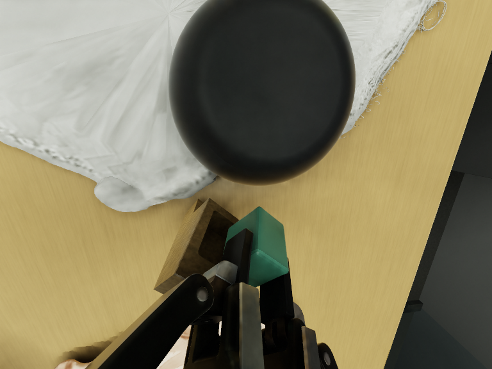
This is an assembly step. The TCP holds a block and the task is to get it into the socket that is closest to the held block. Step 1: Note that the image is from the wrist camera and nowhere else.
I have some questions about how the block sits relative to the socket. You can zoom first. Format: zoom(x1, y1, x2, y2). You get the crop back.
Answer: zoom(180, 199, 350, 369)
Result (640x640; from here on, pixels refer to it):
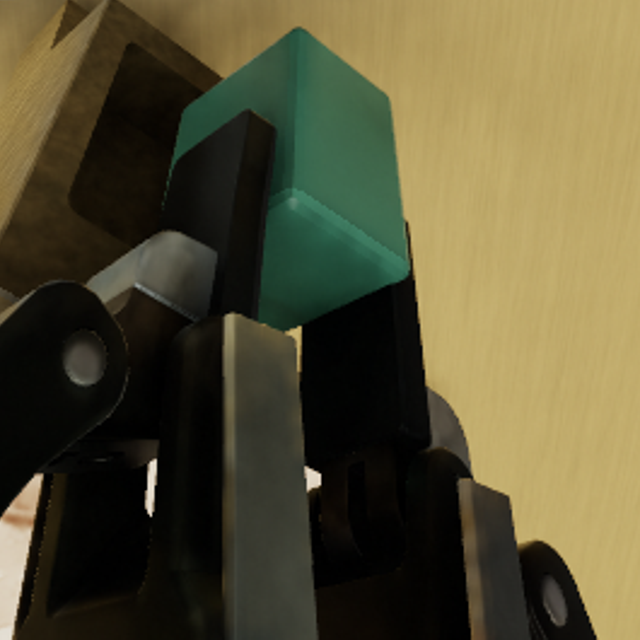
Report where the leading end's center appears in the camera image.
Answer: (216, 218)
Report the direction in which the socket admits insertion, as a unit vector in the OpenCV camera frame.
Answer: [-0.67, 0.58, 0.46]
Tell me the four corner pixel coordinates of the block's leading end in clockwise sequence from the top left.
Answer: (180, 108), (271, 170), (258, 347), (142, 282)
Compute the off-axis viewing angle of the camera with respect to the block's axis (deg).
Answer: 48
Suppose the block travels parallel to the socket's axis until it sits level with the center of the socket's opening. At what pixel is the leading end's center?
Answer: (211, 221)
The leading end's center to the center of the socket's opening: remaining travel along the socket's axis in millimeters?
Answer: 1.7 mm
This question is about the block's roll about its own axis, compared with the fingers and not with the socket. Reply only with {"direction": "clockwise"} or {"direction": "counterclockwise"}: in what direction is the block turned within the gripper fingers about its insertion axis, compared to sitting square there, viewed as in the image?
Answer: {"direction": "counterclockwise"}
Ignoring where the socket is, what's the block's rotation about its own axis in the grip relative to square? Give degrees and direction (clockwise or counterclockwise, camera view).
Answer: 2° counterclockwise
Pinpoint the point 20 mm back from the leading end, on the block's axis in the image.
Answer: (284, 177)
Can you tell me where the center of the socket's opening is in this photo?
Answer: (164, 153)
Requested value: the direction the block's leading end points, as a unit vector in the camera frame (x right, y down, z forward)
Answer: [-0.68, 0.57, 0.46]
